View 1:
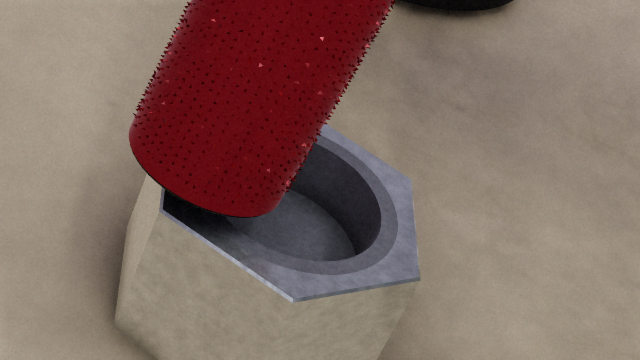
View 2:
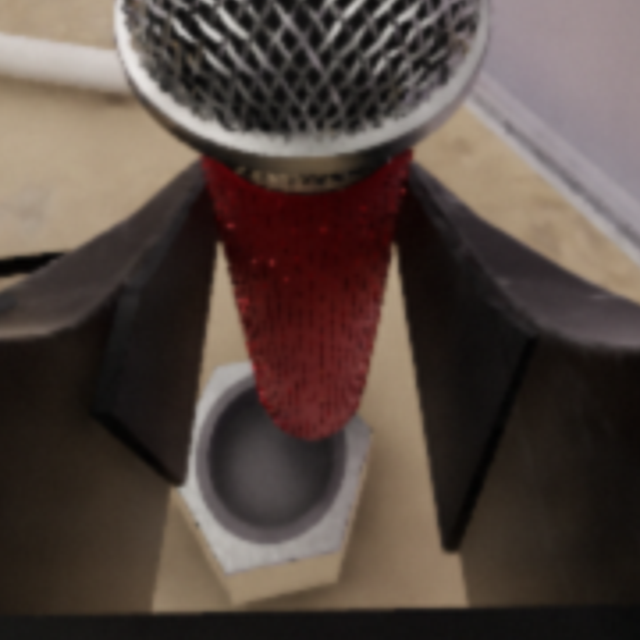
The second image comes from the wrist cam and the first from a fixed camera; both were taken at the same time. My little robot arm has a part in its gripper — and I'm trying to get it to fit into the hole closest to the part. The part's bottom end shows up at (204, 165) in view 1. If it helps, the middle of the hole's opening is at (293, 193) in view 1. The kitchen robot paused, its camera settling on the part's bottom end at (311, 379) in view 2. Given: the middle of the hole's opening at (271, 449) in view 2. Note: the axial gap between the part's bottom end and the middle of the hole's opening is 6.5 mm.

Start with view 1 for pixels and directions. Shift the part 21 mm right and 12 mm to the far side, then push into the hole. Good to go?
No. Swing the part's tail end 4.5° left and 8.1° to the near side, pivoting on its leading end. Then make that move, and slide it straight in.
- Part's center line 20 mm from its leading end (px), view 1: (241, 95)
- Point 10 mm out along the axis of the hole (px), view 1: (308, 162)
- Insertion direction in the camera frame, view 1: [-0.34, 0.73, 0.60]
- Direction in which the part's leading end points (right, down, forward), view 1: [-0.44, 0.76, 0.47]
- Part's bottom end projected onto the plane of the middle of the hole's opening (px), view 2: (311, 387)
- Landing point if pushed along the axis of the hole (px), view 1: (196, 186)
